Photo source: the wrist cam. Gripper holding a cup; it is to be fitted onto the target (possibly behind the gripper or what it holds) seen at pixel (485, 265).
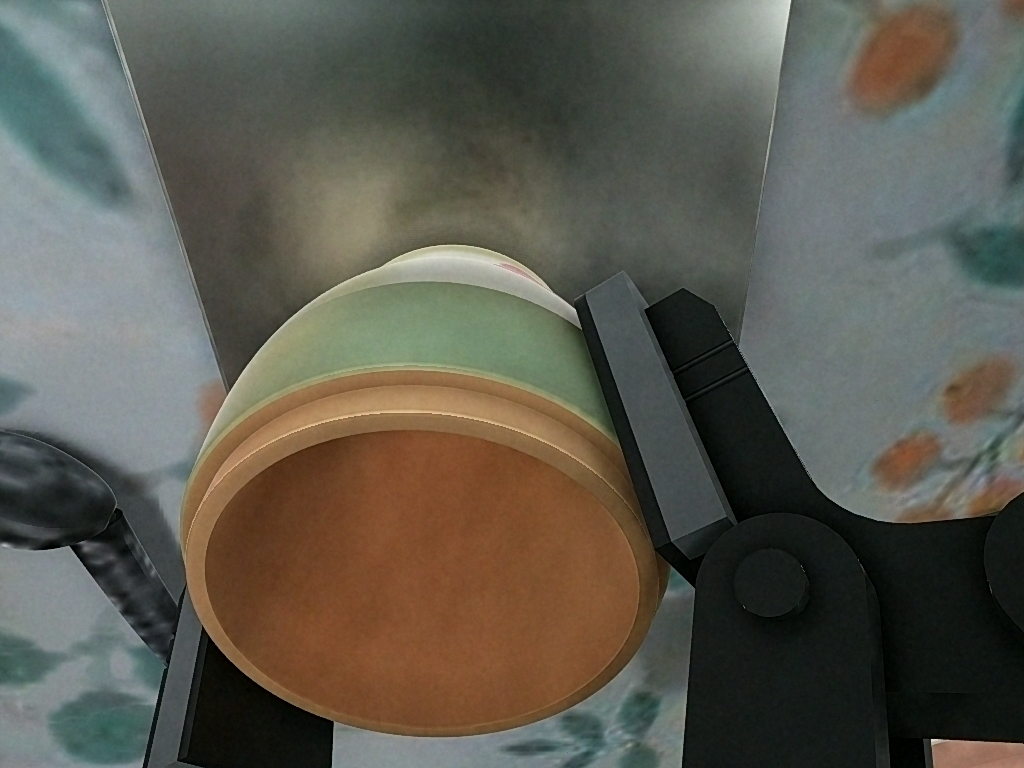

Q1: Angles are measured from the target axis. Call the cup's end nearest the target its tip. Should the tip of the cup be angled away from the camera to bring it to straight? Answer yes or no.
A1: no
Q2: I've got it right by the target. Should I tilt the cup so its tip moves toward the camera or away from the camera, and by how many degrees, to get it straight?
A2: Tip toward the camera, 2°
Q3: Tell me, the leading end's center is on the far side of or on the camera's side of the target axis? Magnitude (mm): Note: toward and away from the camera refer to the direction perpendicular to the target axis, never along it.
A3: Far side, 11.5 mm
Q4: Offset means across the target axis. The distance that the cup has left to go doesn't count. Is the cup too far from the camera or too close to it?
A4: Too far from the camera, by 11.5 mm.
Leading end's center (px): (457, 351)
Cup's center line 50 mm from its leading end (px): (429, 564)
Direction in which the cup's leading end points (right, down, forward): [0.00, -0.54, 0.84]
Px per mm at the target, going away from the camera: 5.2
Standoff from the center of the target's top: 8.4 mm
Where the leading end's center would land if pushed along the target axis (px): (454, 328)
